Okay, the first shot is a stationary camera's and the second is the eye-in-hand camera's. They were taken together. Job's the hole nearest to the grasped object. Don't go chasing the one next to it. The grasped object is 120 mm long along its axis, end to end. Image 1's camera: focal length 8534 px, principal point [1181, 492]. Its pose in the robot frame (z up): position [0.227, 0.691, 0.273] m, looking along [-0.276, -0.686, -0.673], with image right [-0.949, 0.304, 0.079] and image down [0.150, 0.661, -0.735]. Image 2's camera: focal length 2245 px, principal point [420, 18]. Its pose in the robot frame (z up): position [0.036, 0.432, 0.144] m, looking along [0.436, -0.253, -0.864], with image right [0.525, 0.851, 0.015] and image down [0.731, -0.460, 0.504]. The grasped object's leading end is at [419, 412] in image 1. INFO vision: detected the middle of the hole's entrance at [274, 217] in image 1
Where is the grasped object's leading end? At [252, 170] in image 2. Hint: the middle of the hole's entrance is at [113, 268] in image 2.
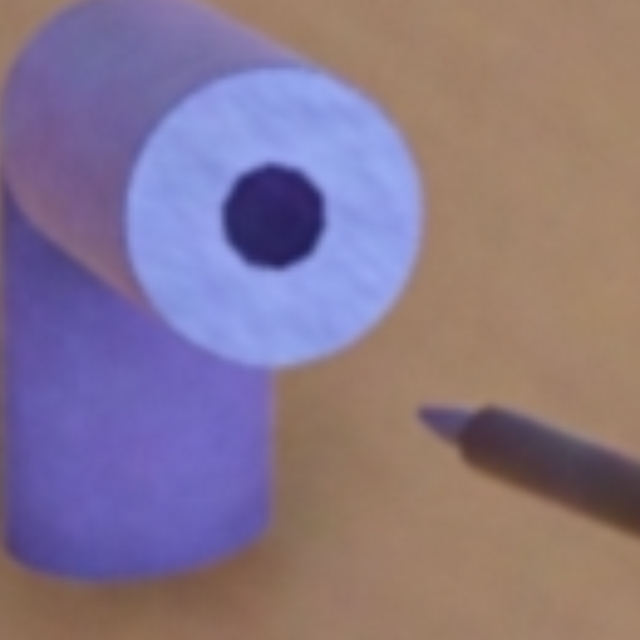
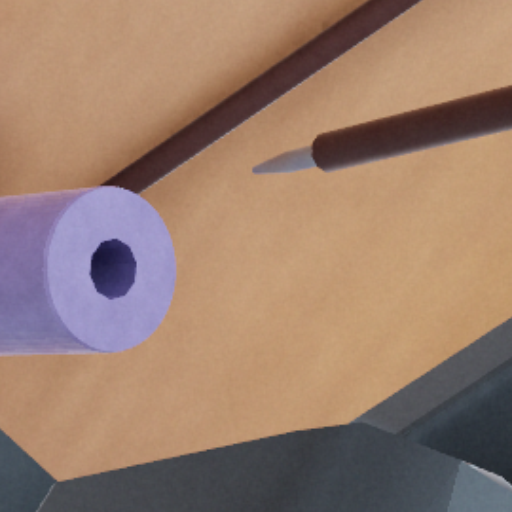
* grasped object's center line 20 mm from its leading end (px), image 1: [543, 461]
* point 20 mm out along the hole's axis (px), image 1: [347, 265]
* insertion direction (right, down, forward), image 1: [-0.30, -0.16, 0.94]
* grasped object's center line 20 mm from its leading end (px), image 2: [381, 139]
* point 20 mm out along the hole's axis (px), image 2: [243, 260]
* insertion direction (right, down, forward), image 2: [-0.73, 0.12, 0.68]
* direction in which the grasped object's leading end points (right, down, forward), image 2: [-0.66, 0.20, 0.73]
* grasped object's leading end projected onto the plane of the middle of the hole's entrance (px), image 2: [139, 182]
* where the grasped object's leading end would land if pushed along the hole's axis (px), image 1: [353, 365]

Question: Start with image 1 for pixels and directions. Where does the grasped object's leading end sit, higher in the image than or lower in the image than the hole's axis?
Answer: lower

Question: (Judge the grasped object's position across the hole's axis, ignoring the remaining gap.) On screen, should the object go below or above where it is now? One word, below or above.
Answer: above

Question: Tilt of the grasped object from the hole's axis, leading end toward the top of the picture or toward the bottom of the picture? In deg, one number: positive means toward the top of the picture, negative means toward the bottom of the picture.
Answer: -1

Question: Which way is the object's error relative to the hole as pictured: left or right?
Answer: Right

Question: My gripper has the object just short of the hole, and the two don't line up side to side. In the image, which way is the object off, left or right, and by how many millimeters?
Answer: Right, 4 mm

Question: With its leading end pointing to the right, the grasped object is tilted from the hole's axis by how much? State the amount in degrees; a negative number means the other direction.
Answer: -7

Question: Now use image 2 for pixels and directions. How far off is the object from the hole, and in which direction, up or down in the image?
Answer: 9 mm up

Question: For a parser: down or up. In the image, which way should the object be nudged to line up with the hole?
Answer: down
